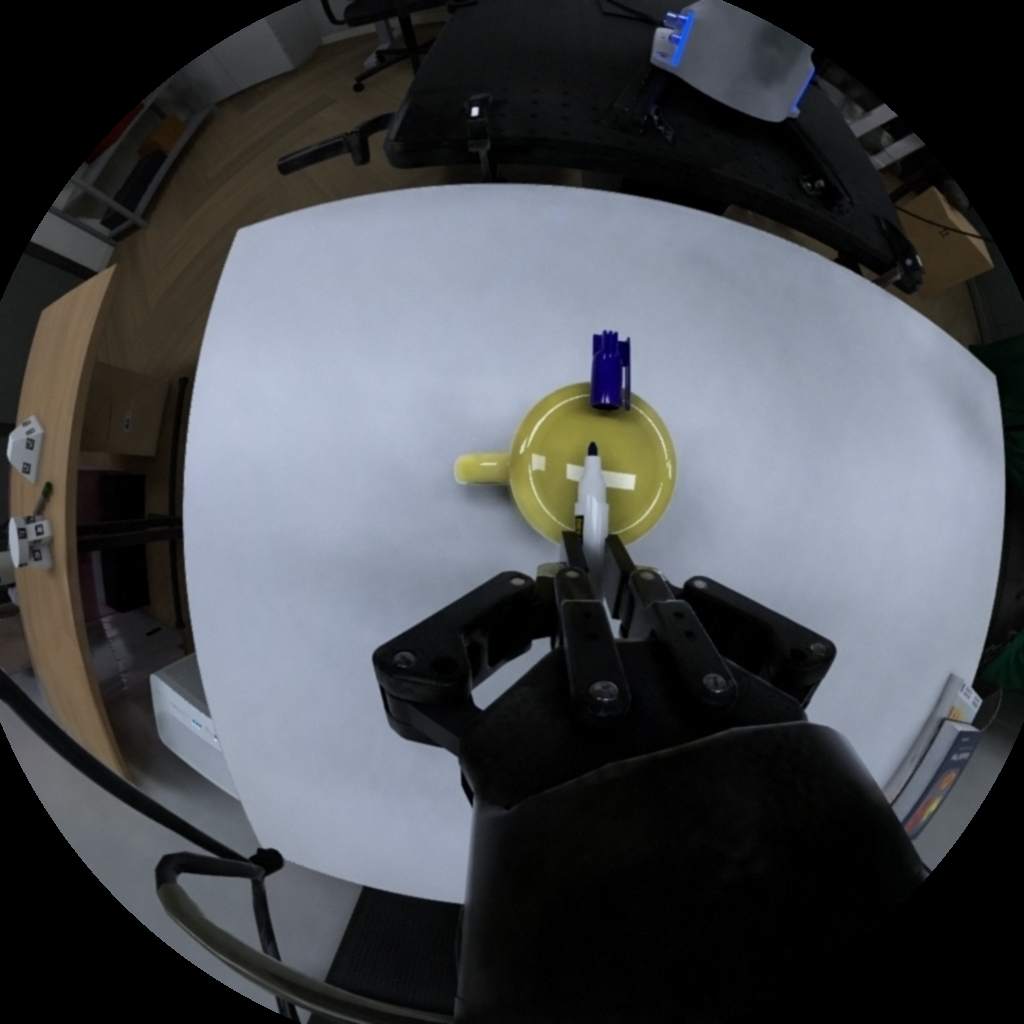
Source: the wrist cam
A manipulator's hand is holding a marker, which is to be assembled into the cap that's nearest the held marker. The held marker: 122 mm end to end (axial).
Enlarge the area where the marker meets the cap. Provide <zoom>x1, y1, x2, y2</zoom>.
<zoom>520, 390, 650, 520</zoom>
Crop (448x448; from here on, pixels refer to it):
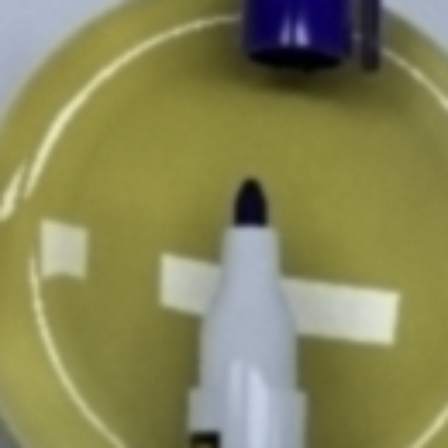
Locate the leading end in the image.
(250, 177)
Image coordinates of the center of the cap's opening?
(294, 59)
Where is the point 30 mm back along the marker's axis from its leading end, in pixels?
(247, 403)
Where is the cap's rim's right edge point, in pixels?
(342, 62)
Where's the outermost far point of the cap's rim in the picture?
(293, 70)
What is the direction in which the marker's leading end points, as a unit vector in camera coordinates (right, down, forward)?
[0.04, -1.00, 0.06]
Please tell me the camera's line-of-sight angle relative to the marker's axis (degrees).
75°
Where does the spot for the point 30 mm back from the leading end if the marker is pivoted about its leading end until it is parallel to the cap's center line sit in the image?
(234, 403)
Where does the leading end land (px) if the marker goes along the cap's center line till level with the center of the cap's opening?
(258, 44)
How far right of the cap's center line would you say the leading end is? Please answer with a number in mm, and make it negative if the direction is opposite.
-5
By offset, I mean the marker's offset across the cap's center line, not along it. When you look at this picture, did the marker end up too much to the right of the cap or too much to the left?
left
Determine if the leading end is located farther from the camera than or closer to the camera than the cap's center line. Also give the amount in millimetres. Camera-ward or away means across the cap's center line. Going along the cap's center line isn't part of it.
Closer, 7 mm
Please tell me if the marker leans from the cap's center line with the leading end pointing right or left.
Left
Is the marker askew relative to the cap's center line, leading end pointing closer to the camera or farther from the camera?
Farther
